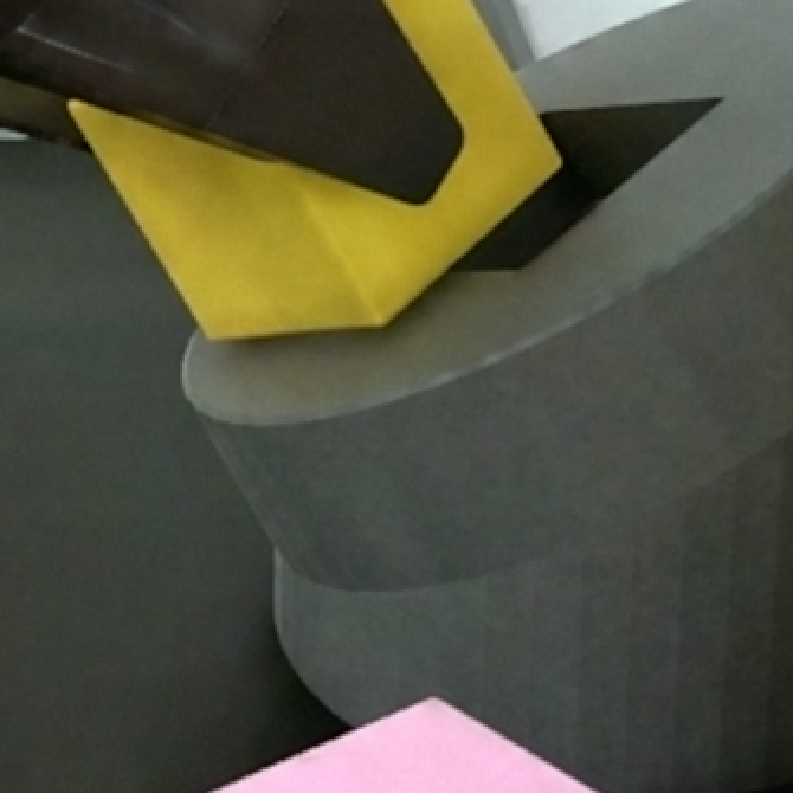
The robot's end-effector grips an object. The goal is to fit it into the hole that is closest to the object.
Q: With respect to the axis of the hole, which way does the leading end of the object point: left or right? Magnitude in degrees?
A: 1.2° right
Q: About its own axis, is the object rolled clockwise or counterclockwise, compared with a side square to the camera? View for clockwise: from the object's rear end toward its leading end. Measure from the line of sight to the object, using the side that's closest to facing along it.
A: Counterclockwise
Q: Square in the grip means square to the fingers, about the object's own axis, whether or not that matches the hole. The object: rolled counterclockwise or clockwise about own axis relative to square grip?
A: Counterclockwise
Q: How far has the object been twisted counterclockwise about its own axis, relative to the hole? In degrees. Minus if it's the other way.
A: 4.7
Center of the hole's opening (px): [532, 186]
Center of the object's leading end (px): [386, 256]
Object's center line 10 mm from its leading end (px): [345, 188]
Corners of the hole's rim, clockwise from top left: [341, 275], [542, 110], [728, 96], [521, 271]
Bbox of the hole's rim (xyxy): [341, 96, 728, 275]
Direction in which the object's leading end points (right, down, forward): [0.49, 0.83, 0.27]
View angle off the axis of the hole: 72.3°
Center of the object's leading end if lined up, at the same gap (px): [528, 179]
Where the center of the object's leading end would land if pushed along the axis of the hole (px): [390, 263]
